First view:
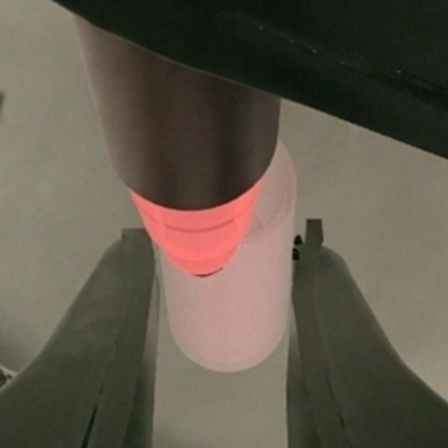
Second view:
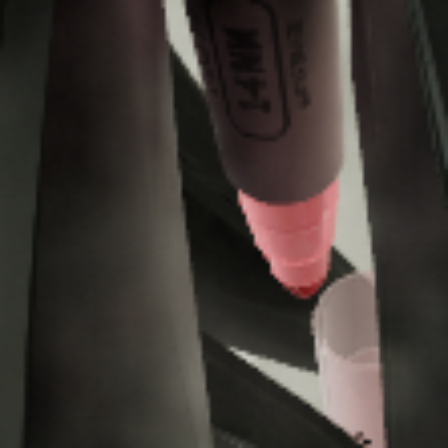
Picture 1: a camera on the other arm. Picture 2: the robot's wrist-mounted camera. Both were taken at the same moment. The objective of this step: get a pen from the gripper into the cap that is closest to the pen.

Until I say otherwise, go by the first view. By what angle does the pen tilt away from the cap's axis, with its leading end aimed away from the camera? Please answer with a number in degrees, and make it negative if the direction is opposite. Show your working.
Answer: Leading end at (206, 264)
30 mm back along its center line: (194, 107)
If it were straight, that would be at (193, 110)
The difference has a component of 2.1 px away from the camera
At about 14.49 px/mm, that's 2.1 / 14.49 = 0.1 mm
Its back end leans asin(0.1 / 30) = 0° that way
Answer: 0
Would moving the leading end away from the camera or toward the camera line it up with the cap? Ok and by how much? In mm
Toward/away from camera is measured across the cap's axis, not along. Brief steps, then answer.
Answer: The first view: leading end at (206, 264), cap at (223, 180)
The second view: leading end at (303, 291), cap at (370, 319)
Let g be the gap along the axis, d the offset away from the first view's camera, and s the offset to the right in the first view
s ≈ -1.9 mm
In the first view it looks -6.9 mm out along the axis: 0.38 g + 0.93 d + 0.02 s = -6.9
In the second view it looks 3.5 mm out along the axis: 0.44 g - 0.18 d - 0.88 s = 3.5
Solving: g = 1.0 mm, d = -7.8 mm
Answer: 7.8 mm away
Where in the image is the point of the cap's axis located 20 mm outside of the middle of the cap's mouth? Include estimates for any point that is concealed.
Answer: (220, 76)
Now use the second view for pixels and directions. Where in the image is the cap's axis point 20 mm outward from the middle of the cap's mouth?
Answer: (365, 226)
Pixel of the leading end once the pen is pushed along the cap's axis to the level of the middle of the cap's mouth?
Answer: (303, 295)
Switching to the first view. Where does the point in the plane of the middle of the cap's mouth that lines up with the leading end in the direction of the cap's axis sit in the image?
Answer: (206, 268)
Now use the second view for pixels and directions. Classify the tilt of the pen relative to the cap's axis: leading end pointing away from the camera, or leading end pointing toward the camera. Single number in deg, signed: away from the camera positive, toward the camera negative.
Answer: 0
